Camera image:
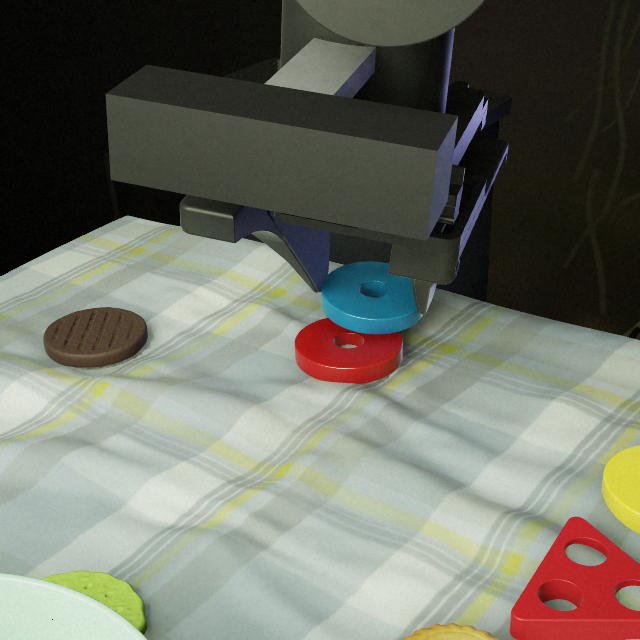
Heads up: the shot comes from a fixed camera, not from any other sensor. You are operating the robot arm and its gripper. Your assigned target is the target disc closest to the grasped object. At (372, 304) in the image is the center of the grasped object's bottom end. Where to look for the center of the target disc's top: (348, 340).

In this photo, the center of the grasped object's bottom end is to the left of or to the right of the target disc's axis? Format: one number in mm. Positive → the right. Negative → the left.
10.2

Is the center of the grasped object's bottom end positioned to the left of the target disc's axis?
no

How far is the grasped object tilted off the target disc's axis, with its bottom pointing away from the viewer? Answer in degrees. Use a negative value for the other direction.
7

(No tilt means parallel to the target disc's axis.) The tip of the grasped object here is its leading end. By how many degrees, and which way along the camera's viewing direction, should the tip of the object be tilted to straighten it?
7° toward the camera
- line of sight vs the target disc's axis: 61°

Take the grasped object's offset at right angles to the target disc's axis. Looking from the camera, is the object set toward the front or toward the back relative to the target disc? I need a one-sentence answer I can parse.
It is set toward the back.

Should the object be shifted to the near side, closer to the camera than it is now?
Yes
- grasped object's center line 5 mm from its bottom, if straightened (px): (372, 294)
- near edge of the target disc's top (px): (348, 368)
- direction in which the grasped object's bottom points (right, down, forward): [-0.03, 0.81, 0.58]
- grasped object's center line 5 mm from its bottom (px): (373, 294)
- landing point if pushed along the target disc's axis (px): (372, 312)

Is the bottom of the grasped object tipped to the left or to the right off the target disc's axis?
left

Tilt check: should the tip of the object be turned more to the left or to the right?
right
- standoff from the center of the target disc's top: 4.0 mm
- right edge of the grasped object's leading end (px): (424, 306)
